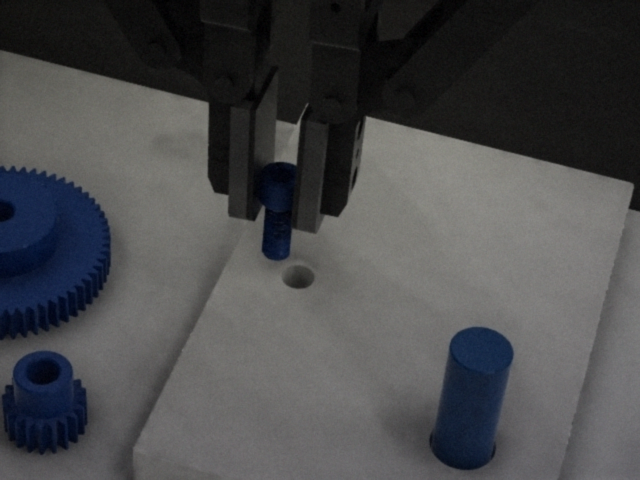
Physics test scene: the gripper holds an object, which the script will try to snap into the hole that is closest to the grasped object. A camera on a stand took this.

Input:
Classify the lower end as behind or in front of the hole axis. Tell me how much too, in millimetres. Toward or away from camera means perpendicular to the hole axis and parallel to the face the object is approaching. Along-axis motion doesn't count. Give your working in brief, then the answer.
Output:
Lower end at (275, 252), hole at (298, 276)
Gap along the axis ≈ 10.0 mm
Pushed straight in, it lands at (273, 277)
Its miss has a component of 3.2 px toward the viewer
Scale that way ≈ 2.53 px/mm
Offset = 3.2 / 2.53 = 1.3 mm
Answer: in front, 1.3 mm
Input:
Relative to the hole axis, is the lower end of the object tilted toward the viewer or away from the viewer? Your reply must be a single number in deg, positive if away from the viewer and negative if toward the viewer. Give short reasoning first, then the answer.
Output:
If it were straight, the object would be seen about 46° from end-on
It's seen about 51° from end-on
Its rear end leans 51 - 46 = 5° away from the viewer, so its lower end points toward the viewer
Answer: -5
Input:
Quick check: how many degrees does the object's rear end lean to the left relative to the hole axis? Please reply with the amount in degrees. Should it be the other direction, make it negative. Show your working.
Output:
Lower end at (275, 252)
20 mm back along its center line: (280, 194)
If it were straight, that would be at (279, 198)
The difference has a component of 0.7 px to the right
At about 3.75 px/mm, that's 0.7 / 3.75 = 0.2 mm
Its rear end leans asin(0.2 / 20) = 1° that way, so its lower end points to the left
Answer: -1
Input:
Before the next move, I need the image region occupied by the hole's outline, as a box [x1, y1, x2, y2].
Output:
[281, 265, 314, 287]
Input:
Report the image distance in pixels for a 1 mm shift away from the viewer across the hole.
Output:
2.5
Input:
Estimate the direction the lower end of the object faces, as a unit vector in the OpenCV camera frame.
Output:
[-0.09, 0.78, 0.63]
